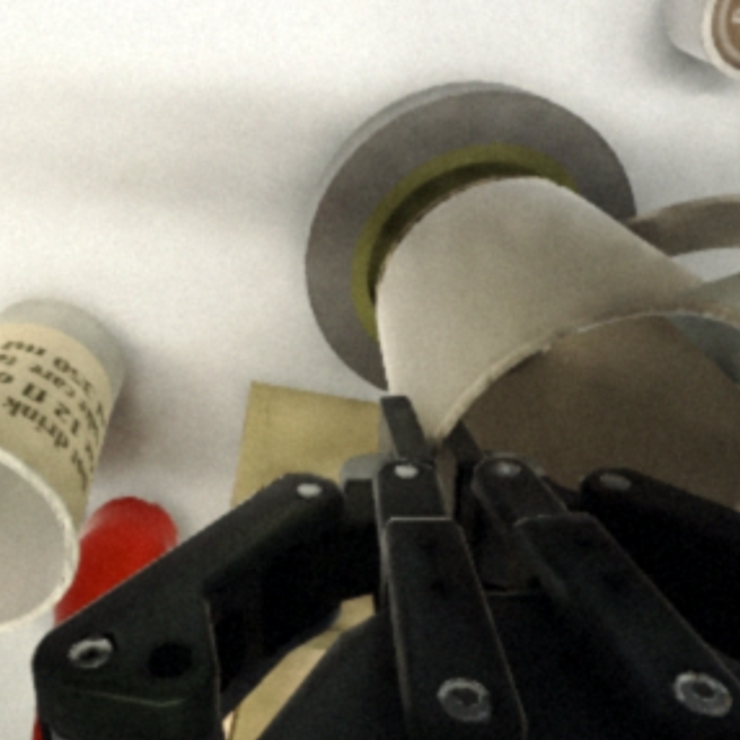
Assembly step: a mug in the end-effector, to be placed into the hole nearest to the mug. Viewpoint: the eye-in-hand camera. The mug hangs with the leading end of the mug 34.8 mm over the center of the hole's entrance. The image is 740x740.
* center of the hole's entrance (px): (470, 266)
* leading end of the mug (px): (487, 288)
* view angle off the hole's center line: 26°
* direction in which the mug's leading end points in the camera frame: [-0.04, -0.51, 0.86]
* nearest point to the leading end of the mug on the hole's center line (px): (493, 302)
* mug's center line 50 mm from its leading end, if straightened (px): (531, 355)
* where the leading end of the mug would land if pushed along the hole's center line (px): (464, 254)

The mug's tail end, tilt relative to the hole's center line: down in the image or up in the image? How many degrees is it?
down, 1°

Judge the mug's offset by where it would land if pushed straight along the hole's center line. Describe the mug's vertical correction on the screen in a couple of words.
Move it down

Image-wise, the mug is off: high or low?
High

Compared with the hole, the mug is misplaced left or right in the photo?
Left
